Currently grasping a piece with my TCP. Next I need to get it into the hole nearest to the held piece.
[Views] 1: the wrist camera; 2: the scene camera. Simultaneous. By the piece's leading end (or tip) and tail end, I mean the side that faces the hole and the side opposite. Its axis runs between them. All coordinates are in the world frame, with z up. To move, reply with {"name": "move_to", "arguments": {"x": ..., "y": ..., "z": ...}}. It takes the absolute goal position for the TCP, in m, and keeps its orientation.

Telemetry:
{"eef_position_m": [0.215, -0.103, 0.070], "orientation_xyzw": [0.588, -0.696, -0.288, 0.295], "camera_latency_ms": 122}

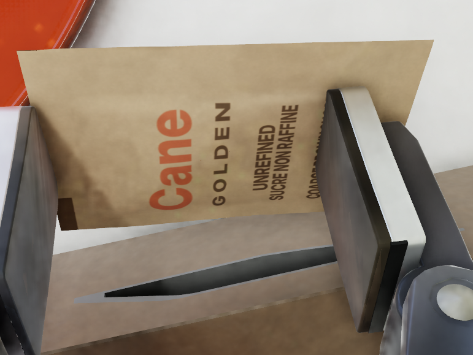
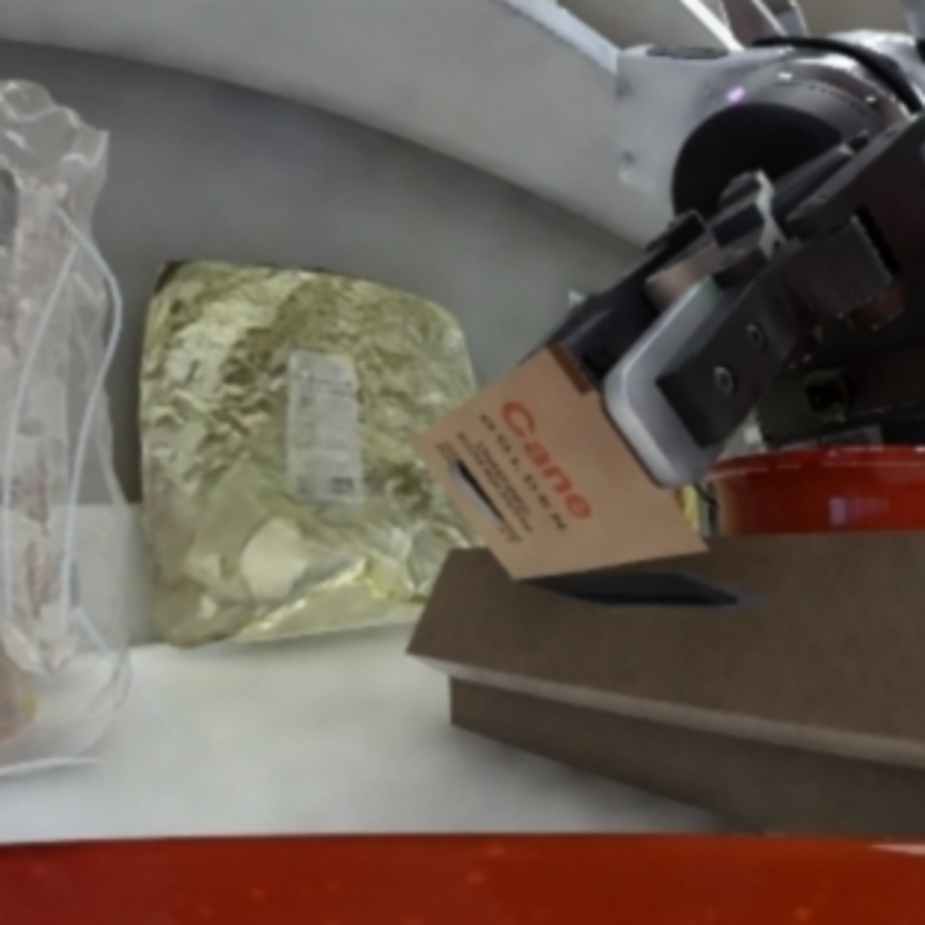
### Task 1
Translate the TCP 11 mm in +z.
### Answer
{"name": "move_to", "arguments": {"x": 0.215, "y": -0.103, "z": 0.081}}
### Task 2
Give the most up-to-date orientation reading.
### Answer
[0.588, -0.696, -0.288, 0.295]
